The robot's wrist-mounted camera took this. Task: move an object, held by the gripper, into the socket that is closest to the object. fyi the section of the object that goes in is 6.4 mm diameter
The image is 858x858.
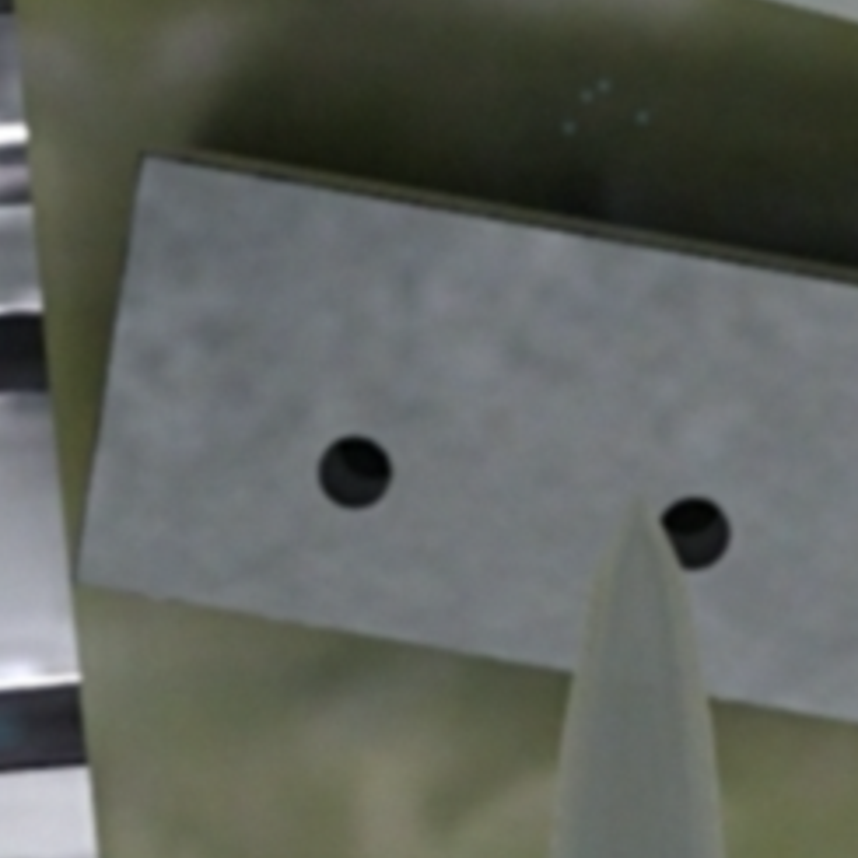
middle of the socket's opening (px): (693, 533)
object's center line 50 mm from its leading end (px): (638, 642)
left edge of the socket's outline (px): (656, 533)
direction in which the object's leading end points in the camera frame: [0.02, -0.21, 0.98]
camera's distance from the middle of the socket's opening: 29.4 cm
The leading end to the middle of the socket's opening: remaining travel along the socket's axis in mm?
Unclear from nearly end-on: probably 0 to 27 mm. A side view would settle it.
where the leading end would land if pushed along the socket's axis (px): (638, 493)
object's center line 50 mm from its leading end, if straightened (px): (648, 586)
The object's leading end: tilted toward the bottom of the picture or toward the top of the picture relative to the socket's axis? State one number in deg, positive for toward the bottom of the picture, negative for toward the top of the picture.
-5
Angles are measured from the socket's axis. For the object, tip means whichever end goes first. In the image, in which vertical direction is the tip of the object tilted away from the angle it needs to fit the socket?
Up
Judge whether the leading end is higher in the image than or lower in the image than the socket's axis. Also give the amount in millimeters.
higher, 3.9 mm
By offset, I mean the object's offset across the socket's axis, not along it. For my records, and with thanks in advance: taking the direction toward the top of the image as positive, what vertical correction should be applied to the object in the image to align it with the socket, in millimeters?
-3.9 mm
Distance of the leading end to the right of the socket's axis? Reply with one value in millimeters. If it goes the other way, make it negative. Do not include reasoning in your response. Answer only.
-5.3
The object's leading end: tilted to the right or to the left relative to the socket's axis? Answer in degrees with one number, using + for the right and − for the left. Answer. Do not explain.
1
